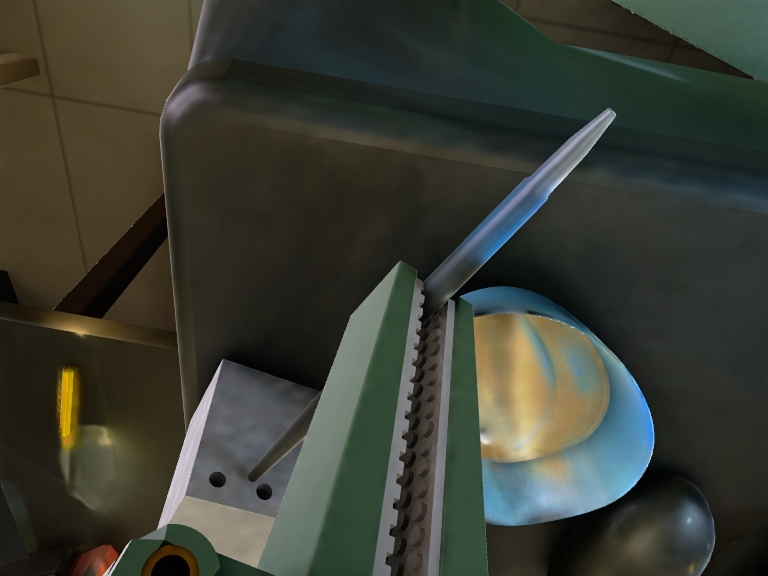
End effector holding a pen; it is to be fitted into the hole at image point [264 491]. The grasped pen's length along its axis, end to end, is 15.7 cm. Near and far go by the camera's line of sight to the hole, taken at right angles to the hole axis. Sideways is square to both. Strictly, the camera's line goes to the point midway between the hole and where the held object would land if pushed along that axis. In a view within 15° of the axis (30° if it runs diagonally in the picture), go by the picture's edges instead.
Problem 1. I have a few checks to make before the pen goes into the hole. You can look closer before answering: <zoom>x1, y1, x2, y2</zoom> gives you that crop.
<zoom>200, 430, 300, 530</zoom>
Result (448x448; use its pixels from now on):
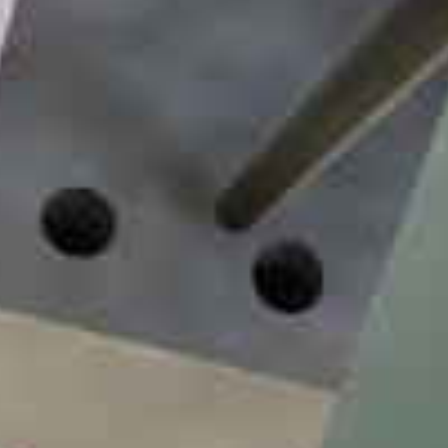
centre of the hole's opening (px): (288, 277)
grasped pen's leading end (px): (233, 213)
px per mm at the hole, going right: 13.2
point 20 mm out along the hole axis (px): (391, 136)
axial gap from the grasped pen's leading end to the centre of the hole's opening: 1.4 mm
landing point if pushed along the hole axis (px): (226, 222)
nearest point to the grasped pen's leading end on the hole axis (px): (295, 267)
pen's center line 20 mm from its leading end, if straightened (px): (332, 69)

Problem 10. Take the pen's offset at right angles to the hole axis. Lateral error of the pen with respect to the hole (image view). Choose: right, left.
Left

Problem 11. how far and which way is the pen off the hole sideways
6.2 mm left

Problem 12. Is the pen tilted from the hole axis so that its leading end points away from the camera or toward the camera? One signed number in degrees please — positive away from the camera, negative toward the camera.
4

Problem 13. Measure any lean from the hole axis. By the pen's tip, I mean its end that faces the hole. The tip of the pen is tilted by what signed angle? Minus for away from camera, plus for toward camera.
-4°

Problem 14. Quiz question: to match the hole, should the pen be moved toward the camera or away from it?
Toward it

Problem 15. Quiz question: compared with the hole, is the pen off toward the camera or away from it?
Away from it

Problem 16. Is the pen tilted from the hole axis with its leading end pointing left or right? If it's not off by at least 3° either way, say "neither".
left
